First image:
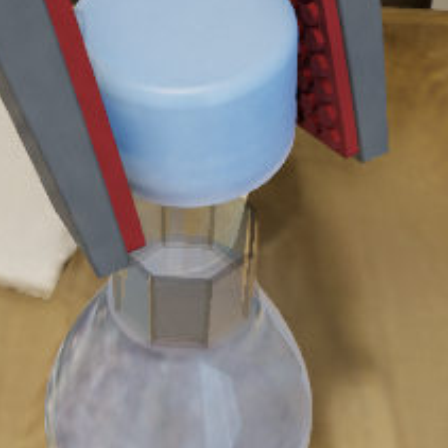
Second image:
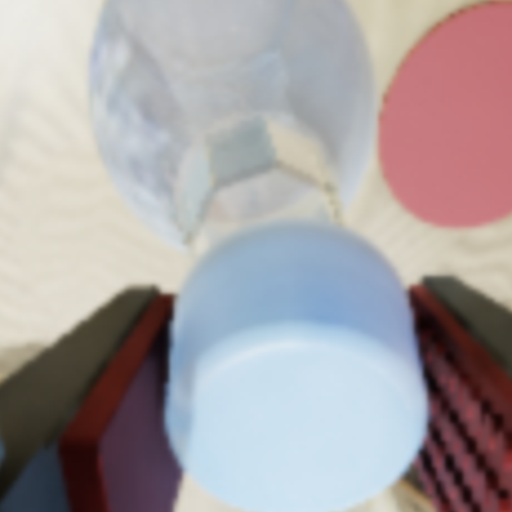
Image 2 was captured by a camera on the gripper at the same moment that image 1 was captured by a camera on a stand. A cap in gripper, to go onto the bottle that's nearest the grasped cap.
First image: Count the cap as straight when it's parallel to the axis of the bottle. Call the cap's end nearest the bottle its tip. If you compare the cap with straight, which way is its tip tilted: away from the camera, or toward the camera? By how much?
Away from the camera, 7 degrees

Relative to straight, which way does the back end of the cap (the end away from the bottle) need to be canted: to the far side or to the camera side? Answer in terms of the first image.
Far side

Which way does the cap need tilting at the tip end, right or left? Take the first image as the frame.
Left

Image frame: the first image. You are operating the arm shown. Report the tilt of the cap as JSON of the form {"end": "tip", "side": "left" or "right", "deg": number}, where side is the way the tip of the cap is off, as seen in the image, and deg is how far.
{"end": "tip", "side": "right", "deg": 3}

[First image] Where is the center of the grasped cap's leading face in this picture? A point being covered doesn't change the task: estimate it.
(189, 126)

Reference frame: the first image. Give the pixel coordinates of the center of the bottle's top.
(185, 226)

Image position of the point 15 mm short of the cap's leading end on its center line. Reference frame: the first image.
(183, 55)

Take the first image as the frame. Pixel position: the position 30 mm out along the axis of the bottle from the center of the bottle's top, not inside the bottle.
(187, 89)

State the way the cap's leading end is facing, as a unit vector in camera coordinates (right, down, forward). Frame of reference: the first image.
[0.16, 0.51, 0.84]

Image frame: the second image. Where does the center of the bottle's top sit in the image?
(269, 247)

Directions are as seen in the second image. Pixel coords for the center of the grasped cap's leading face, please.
(291, 324)

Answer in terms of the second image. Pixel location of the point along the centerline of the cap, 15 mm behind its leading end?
(296, 397)

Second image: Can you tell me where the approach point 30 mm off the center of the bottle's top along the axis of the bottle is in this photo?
(297, 354)

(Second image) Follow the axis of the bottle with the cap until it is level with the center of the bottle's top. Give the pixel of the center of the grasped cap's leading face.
(272, 247)

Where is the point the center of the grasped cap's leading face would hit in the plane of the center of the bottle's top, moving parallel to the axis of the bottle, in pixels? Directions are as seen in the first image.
(187, 226)
